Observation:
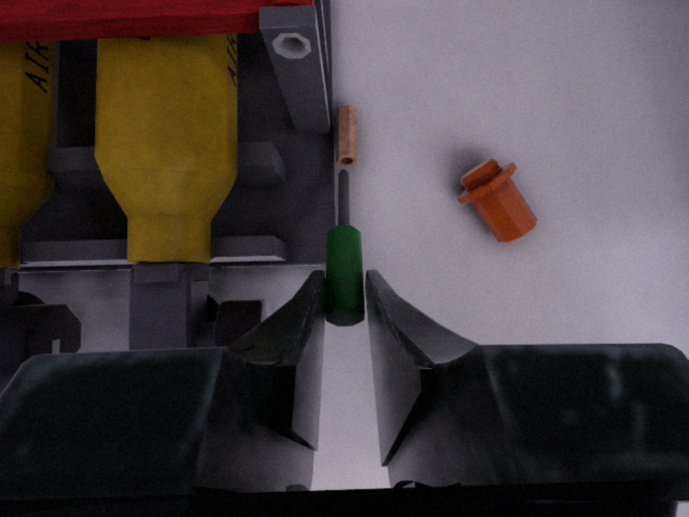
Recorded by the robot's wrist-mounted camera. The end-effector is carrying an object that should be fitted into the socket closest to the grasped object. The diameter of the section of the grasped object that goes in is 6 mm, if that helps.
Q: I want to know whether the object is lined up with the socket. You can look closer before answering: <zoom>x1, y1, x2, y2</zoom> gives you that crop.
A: <zoom>310, 140, 410, 240</zoom>
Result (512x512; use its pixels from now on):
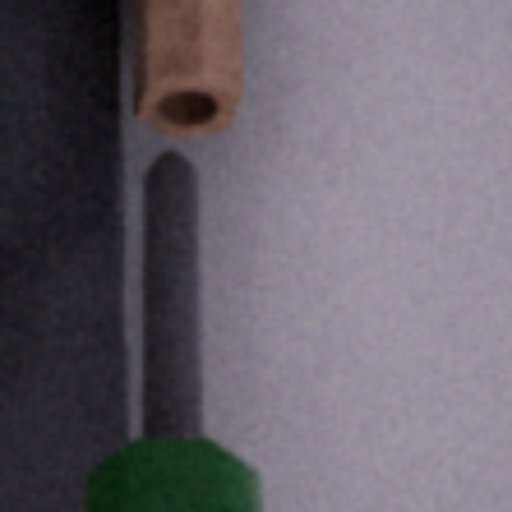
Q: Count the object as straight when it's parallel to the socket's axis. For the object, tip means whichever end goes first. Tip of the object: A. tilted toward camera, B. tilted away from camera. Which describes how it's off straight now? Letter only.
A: B
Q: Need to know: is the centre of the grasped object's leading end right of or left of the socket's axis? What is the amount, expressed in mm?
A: 1.9 mm left
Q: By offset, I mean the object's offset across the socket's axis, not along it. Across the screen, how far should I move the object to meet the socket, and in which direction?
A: 1.9 mm to the right
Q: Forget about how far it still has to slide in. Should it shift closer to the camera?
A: Yes
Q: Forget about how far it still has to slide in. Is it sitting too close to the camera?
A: No
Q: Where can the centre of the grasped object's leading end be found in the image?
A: (171, 157)
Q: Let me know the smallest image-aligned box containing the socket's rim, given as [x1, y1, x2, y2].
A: [157, 91, 217, 125]
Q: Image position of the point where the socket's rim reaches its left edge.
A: (157, 108)
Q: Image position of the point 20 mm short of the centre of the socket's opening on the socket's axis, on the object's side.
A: (189, 270)
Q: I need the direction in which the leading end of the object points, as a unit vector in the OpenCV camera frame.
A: [-0.01, -0.79, 0.62]
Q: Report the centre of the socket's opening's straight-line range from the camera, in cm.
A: 20.3 cm
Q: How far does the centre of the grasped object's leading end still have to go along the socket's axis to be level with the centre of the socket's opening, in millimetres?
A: 5.0 mm
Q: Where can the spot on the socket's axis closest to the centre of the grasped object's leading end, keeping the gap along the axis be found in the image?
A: (188, 148)
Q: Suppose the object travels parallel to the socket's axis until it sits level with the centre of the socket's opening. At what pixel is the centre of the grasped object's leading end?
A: (171, 118)
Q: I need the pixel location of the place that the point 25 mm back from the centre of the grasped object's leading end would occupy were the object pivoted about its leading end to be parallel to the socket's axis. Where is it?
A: (172, 363)
